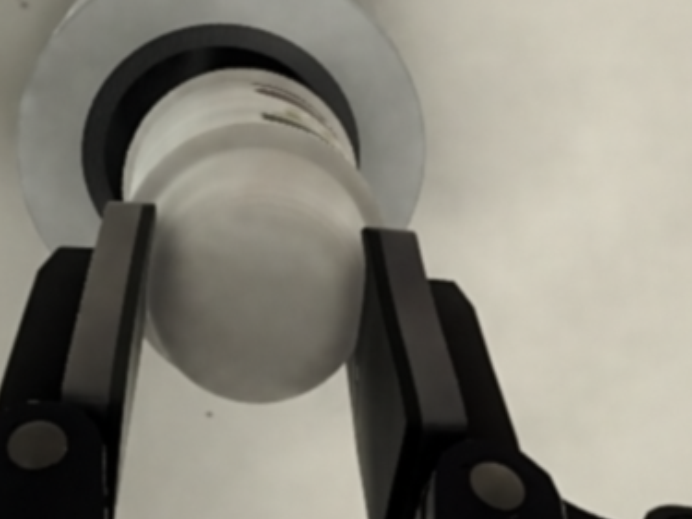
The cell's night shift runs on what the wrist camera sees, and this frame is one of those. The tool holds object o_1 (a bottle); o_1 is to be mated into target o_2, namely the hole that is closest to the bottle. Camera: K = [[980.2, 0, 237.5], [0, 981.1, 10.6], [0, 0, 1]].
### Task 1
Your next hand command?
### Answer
Tilt the bottle's tail end 12° further from the camera, pivoting on its leading end. Move the bottle 4 mm to the left and 2 mm nearer to the camera. Then guide it straight in.
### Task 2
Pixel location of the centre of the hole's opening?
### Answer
x=220, y=157
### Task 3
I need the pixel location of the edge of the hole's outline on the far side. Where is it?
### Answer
x=218, y=263
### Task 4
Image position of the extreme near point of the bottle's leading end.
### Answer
x=242, y=68
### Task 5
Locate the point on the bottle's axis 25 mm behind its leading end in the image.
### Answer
x=246, y=215
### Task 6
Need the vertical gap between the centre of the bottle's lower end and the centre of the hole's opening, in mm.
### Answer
7
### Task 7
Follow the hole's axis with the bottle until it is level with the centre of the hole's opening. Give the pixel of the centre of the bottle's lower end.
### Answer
x=240, y=168
